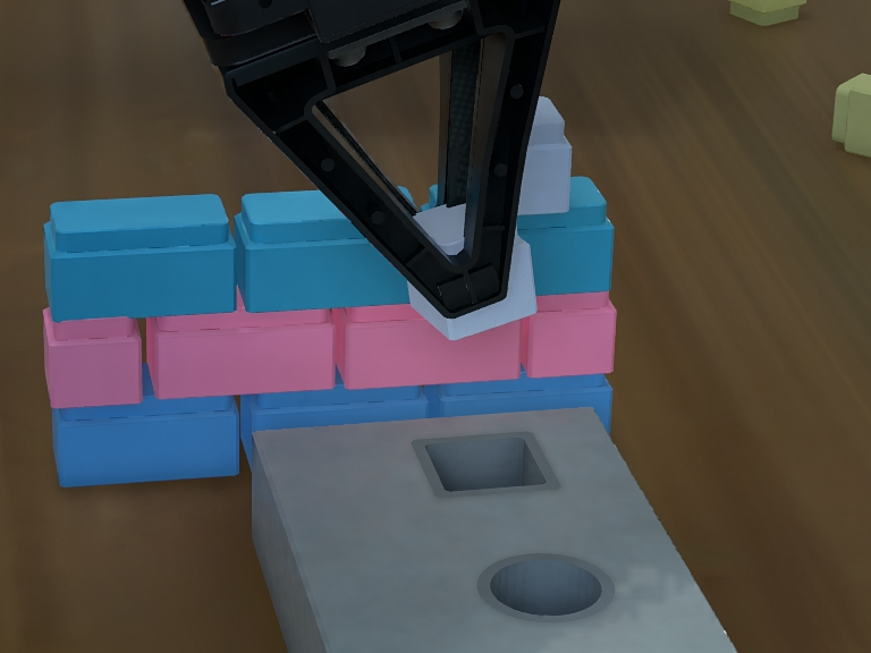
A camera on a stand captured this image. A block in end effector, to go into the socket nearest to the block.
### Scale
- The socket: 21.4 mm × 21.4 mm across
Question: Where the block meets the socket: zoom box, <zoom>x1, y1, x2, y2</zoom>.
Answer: <zoom>320, 150, 700, 530</zoom>
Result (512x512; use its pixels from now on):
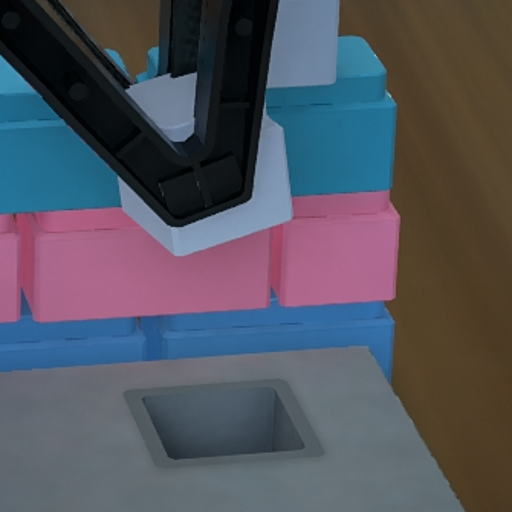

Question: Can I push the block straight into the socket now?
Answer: No. Swing the block's rear end 8° to the right and 3° further from the camera, pivoting on its bottom. Roll it 13° clockwise, as seen from its rear end. Move the block 0.3 cm to the right and 0.6 cm nearer to the camera. Then push it straight in.
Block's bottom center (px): (207, 214)
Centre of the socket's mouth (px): (222, 422)
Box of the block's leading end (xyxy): [120, 171, 295, 259]
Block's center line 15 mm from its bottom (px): (196, 126)
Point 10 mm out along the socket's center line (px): (224, 364)
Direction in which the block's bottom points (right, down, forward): [0.12, 0.88, 0.46]

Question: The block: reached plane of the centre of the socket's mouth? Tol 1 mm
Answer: No
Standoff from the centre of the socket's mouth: 3.2 cm
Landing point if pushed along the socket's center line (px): (200, 403)
